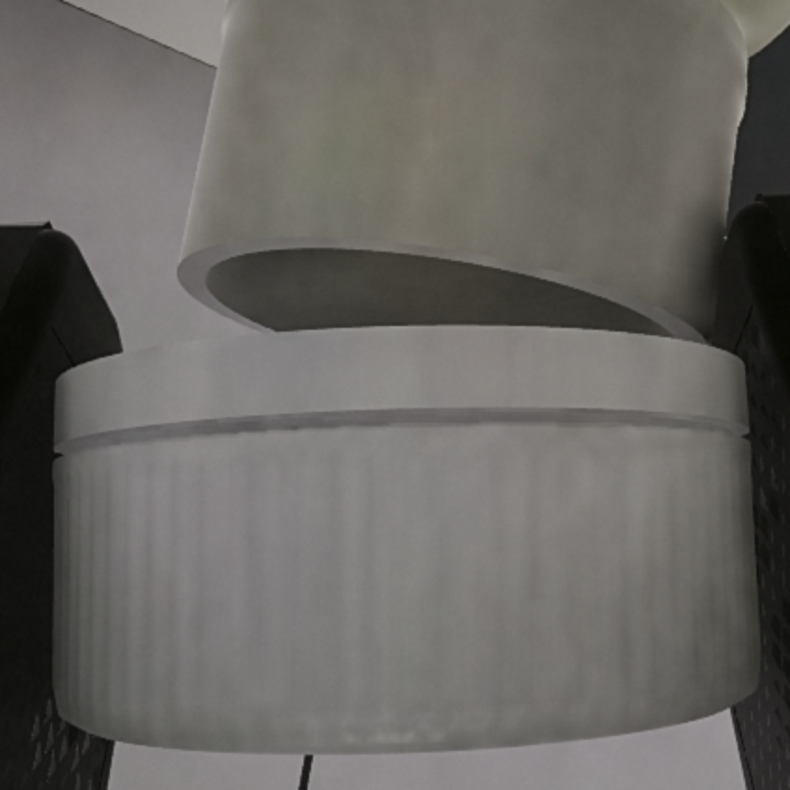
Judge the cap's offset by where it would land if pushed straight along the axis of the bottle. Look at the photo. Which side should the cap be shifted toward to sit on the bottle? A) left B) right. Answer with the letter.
B
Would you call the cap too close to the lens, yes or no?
Yes
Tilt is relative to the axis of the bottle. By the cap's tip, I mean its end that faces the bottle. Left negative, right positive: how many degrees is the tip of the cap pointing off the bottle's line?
-11°
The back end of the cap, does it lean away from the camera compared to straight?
Yes
